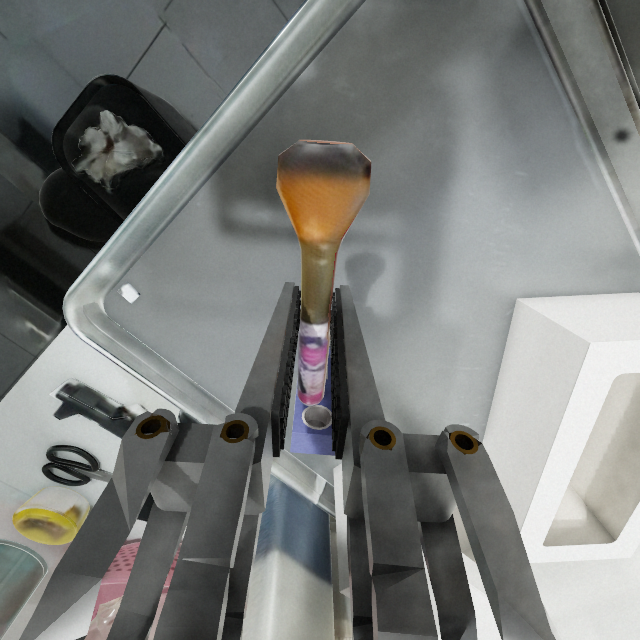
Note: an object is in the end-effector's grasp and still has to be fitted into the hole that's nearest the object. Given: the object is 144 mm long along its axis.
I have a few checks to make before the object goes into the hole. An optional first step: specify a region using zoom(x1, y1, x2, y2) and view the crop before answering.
zoom(240, 340, 370, 470)
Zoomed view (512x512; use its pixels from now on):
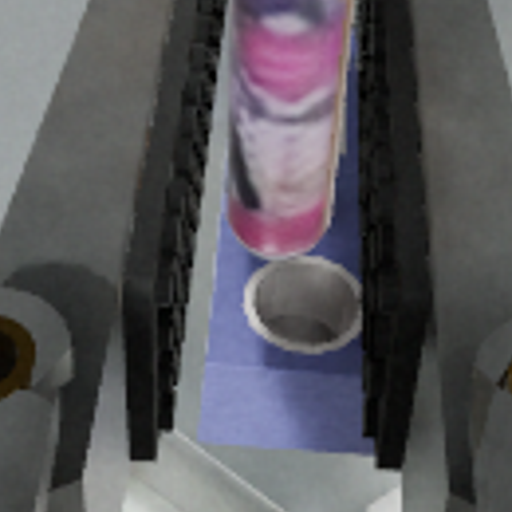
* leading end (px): [277, 229]
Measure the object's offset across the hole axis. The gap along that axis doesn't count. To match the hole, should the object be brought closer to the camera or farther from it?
Farther
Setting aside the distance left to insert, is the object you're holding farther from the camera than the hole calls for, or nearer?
Nearer
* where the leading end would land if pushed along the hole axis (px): [263, 312]
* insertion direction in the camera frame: [-0.11, 0.73, 0.67]
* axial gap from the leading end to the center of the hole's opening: 25.7 mm
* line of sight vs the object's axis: 32°
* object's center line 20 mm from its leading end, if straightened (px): [290, 154]
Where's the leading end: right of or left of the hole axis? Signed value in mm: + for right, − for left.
-6.9
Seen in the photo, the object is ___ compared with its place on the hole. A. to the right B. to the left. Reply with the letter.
B
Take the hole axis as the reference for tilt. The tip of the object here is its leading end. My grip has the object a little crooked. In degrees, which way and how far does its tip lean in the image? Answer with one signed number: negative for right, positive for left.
-3°
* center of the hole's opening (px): [305, 302]
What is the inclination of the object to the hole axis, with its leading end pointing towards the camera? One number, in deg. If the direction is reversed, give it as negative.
-1
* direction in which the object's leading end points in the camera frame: [-0.06, 0.73, 0.68]
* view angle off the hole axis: 31°
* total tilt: 3°
